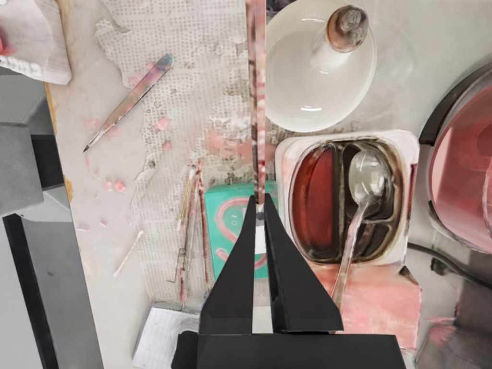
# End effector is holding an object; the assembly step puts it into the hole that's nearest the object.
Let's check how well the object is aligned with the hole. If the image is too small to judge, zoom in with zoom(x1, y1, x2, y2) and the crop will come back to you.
zoom(210, 160, 310, 260)
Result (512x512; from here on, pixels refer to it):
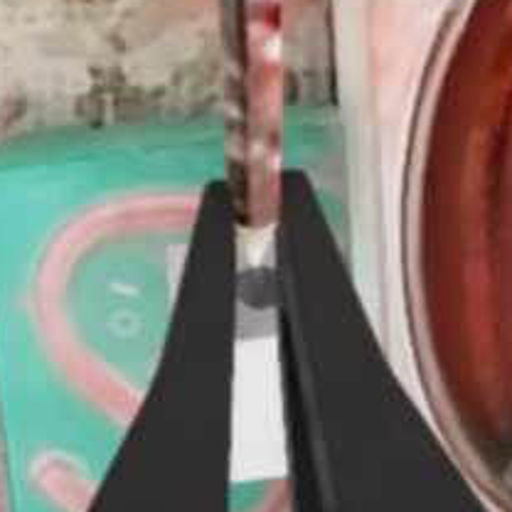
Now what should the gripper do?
Tilt the object's back end 2 degrees away from the viewer, pivoting on its leading end. Shift the object 1 mm to the right and 10 mm away from the viewer. Then push it straight in.
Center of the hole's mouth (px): (260, 287)
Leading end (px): (256, 266)
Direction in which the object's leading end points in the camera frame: [0.06, 0.72, 0.69]
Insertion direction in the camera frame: [0.04, 0.75, 0.66]
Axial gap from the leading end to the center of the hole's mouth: 17 mm
